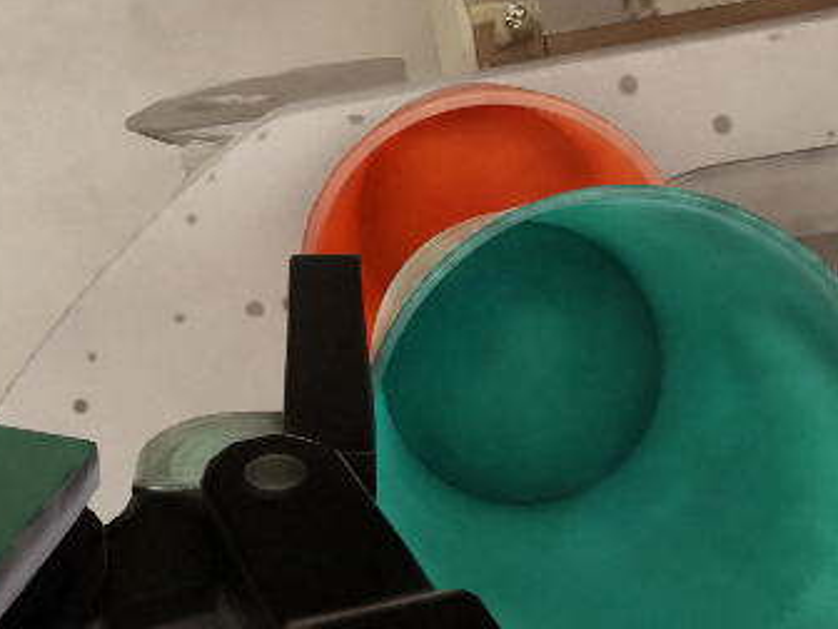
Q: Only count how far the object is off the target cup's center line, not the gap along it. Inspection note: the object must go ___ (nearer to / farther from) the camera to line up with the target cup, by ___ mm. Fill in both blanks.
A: Farther from, 2.7 mm
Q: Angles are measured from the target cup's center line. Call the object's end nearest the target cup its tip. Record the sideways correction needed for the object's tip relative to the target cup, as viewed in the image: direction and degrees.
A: Right, 6.5°
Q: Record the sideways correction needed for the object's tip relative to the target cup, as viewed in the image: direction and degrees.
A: Right, 6.5°
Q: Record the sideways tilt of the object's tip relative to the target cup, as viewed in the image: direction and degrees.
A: Left, 6.5°
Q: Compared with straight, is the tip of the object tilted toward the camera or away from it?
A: The tip is tilted 10.6° away from the camera.
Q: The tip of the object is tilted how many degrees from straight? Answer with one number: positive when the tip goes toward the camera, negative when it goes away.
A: -10.6°
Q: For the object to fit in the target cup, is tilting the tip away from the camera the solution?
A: No
